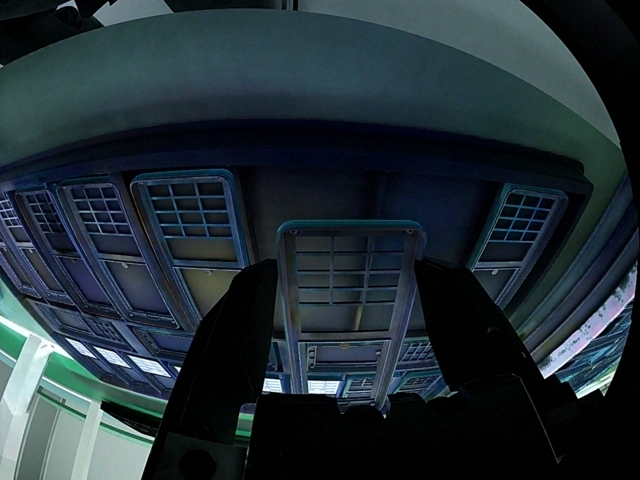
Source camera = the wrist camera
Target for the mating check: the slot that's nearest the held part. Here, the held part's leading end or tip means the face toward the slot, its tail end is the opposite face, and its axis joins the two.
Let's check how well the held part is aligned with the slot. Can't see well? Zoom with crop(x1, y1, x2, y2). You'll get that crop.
crop(120, 60, 490, 430)
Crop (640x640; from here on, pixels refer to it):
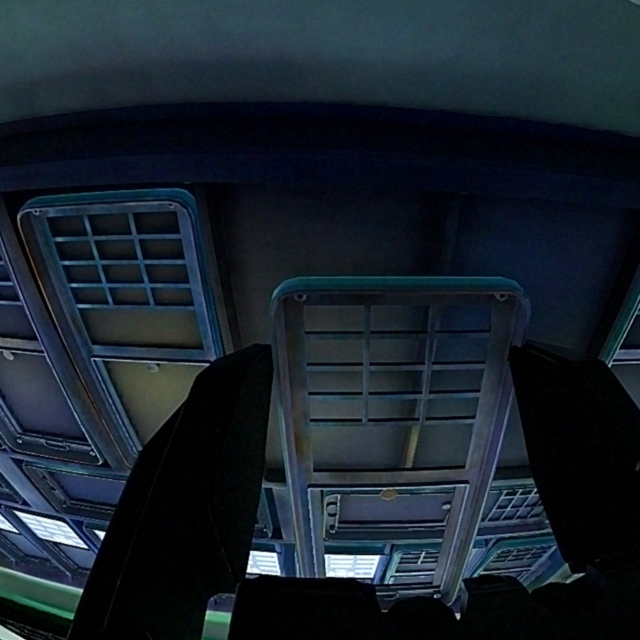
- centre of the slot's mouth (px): (330, 378)
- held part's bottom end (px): (388, 485)
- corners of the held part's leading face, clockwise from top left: (273, 274), (523, 274), (449, 590), (306, 594)
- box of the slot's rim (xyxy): [200, 172, 454, 485]
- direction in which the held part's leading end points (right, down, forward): [0.00, -0.45, 0.89]
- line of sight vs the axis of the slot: 48°
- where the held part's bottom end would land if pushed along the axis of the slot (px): (381, 393)
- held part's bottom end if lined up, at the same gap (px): (328, 472)

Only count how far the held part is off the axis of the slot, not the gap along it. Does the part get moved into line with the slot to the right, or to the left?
left

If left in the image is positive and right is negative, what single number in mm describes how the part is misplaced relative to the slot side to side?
-16.6 mm

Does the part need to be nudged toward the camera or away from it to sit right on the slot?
Toward it

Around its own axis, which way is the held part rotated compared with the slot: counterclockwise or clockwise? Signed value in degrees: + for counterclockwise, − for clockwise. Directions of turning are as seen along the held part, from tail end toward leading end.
1

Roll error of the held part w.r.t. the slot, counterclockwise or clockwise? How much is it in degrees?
counterclockwise, 1°

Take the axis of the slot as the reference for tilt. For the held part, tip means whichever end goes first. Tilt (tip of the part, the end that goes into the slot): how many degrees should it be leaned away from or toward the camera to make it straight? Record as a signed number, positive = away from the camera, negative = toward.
-13°

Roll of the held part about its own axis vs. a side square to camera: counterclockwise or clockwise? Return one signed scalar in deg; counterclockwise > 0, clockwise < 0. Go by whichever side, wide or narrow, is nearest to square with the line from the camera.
-6
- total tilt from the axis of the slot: 13°
